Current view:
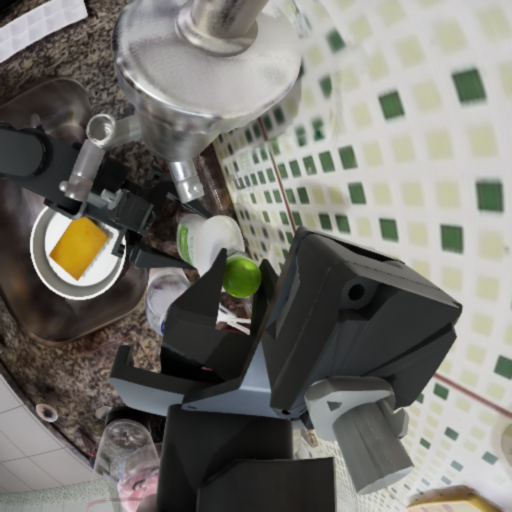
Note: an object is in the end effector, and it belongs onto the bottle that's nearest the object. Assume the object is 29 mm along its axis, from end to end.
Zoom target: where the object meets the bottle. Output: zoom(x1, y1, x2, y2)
zoom(180, 220, 280, 320)
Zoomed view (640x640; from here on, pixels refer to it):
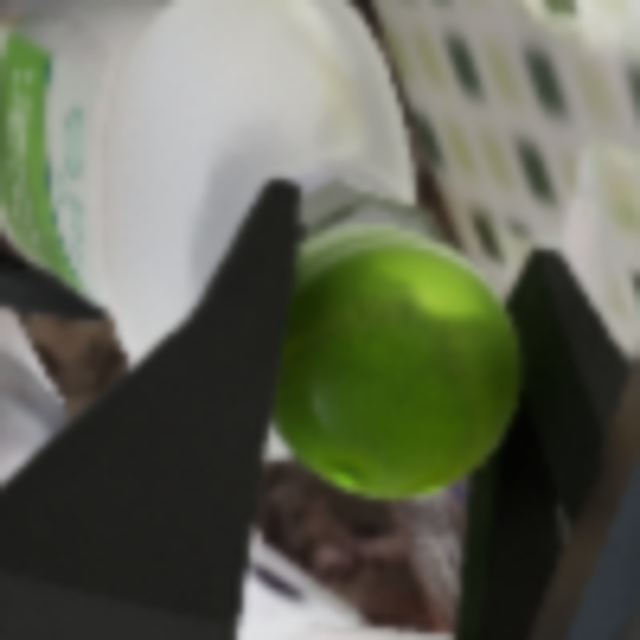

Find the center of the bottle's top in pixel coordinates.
(375, 281)

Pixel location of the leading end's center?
(366, 342)

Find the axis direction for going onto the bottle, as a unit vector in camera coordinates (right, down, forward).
[-0.39, -0.17, 0.91]

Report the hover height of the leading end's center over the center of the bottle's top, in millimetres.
11.5

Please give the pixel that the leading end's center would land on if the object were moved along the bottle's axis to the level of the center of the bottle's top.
(335, 319)

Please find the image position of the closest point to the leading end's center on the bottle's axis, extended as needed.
(409, 301)

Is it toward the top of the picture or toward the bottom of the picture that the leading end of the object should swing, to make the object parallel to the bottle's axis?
up

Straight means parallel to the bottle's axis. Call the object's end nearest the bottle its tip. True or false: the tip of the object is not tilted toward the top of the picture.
True

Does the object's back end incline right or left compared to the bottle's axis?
left

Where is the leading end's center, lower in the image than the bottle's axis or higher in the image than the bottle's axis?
lower

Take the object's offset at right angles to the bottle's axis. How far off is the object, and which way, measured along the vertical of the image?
4.2 mm toward the bottom

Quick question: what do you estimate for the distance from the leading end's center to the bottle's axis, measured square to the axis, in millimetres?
6.5
